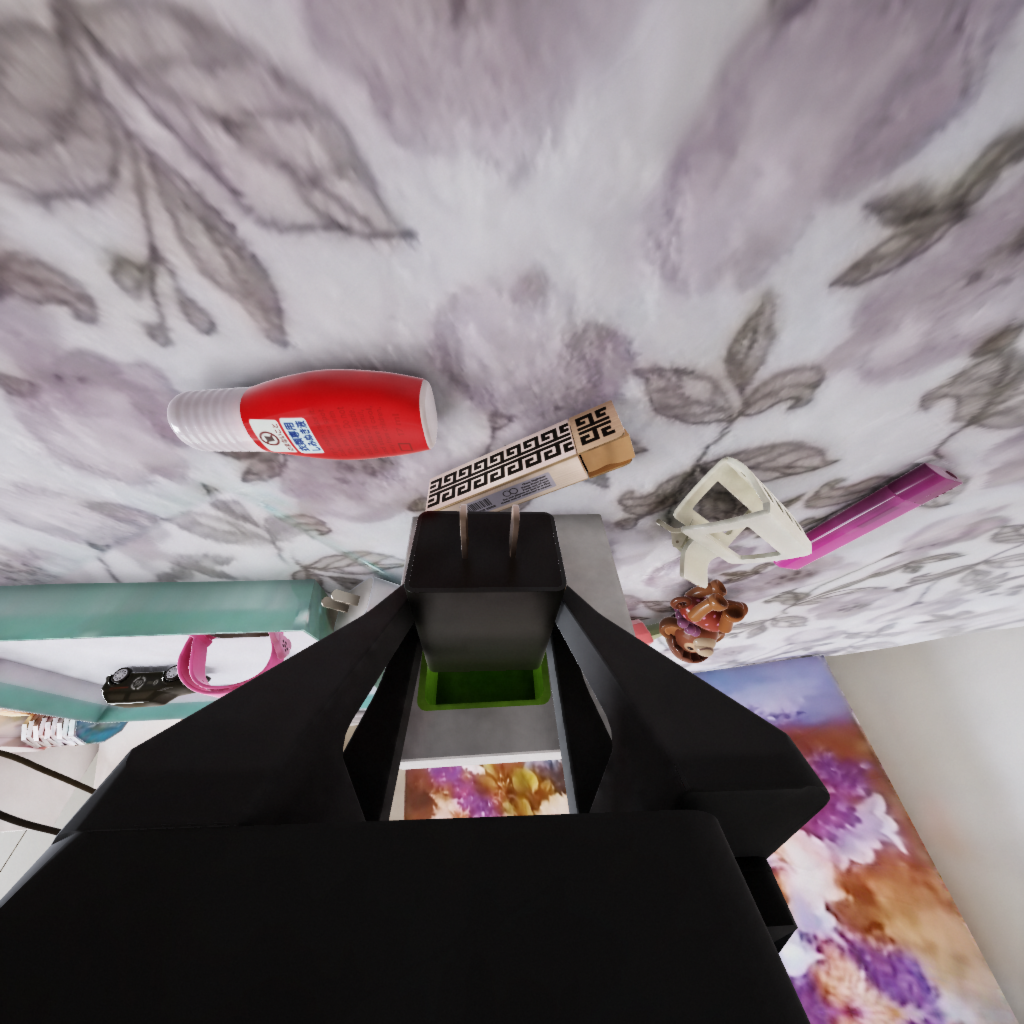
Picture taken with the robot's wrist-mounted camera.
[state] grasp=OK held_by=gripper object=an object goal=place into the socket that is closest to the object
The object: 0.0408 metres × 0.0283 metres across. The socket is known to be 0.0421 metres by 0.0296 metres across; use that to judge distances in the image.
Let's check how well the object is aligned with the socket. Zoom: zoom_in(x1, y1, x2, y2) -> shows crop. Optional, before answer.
zoom_in(320, 460, 610, 750)
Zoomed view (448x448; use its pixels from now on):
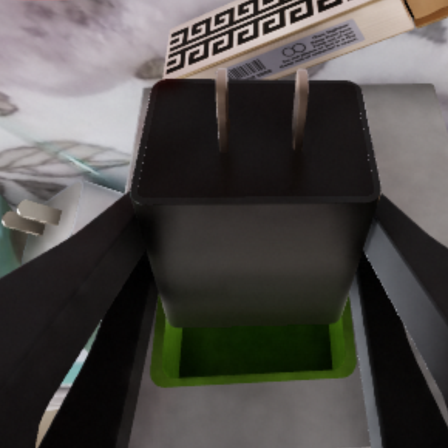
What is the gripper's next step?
Tilt the object's back end 6° toward the camera, pivoting on its leading end. Move the object 0.0008 m left and 0.0078 m toward the camera. Then guide it straight in.
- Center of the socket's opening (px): [254, 305]
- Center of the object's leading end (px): [256, 267]
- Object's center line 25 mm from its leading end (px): [256, 214]
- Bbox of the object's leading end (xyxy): [164, 215, 344, 329]
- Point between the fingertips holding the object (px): [257, 195]
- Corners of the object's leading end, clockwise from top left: [179, 217], [331, 215], [344, 324], [164, 329]
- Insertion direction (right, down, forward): [-0.05, 0.63, 0.77]
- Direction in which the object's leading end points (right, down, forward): [-0.06, 0.71, 0.70]
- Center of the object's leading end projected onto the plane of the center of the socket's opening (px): [256, 272]
